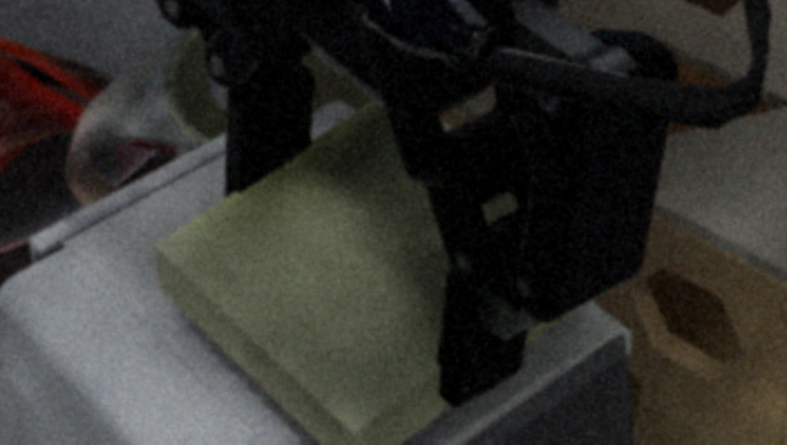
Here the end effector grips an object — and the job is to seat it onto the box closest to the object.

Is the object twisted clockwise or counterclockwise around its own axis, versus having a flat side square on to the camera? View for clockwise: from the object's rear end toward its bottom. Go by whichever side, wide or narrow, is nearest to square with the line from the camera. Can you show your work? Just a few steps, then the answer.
Across its bottom, its midline runs from (253, 380) to (496, 204)
Square to the camera, that would run from (221, 315) to (535, 261)
So it's rolled about 33° counterclockwise
Answer: Counterclockwise
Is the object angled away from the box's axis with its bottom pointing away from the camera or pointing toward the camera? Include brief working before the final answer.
If it were straight, the object would be seen about 43° from end-on
It's seen about 41° from end-on
Its rear end leans 43 - 41 = 2° toward the camera, so its bottom points away from the camera
Answer: Away
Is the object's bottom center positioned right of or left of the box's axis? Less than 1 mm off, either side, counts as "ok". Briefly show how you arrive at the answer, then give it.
Bottom at (379, 288), box at (311, 297)
Gap along the axis ≈ 14.4 mm
Pushed straight on, it lands at (380, 329)
Its miss has a component of 68.4 px right
Scale that way ≈ 4.05 px/mm
Offset = 68.4 / 4.05 = 16.9 mm
Answer: Right
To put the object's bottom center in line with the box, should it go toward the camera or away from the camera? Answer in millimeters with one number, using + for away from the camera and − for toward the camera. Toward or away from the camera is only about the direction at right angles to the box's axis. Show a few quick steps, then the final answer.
Bottom at (379, 288), box at (311, 297)
Gap along the axis ≈ 14.4 mm
Pushed straight on, it lands at (380, 329)
Its miss has a component of 35.0 px toward the camera
Scale that way ≈ 3.02 px/mm
Offset = 35.0 / 3.02 = 11.6 mm
Answer: 11.6
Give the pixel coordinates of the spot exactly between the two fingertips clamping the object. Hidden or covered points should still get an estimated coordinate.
(363, 316)
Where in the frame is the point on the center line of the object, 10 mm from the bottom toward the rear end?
(375, 261)
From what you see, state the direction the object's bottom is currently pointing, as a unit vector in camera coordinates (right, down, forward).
[0.06, 0.76, 0.65]
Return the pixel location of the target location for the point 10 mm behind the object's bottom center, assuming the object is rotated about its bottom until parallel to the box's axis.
(379, 259)
